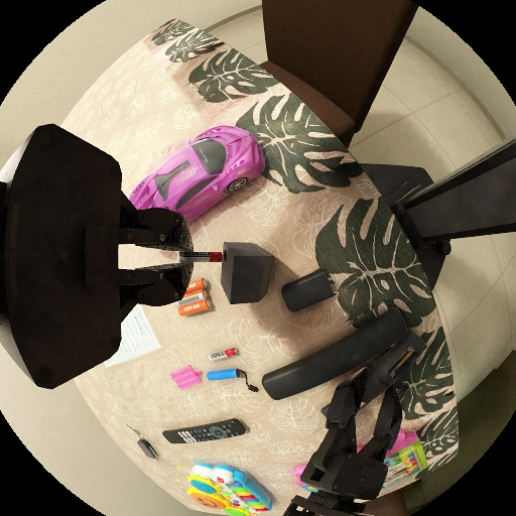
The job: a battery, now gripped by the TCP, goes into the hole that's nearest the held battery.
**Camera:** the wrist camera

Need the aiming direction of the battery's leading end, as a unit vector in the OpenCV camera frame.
[0.92, 0.00, 0.40]

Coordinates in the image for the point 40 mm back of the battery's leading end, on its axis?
(183, 257)

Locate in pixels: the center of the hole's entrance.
(225, 255)

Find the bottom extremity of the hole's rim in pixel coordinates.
(225, 261)

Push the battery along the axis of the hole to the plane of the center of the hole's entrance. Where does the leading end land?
(226, 257)

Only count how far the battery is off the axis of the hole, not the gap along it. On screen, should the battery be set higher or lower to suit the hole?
higher

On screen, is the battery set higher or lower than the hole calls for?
lower

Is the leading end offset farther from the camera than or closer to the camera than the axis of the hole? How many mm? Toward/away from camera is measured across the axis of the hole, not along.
Hard to tell from this view: somewhere between 12 mm closer and 7 mm farther. I'd look again from closer, or from another side.

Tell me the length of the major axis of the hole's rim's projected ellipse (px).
11 px

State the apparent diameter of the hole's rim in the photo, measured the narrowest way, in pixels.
3 px

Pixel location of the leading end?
(222, 257)

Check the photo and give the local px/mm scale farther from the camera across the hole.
0.2

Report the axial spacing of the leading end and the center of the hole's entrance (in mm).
4 mm
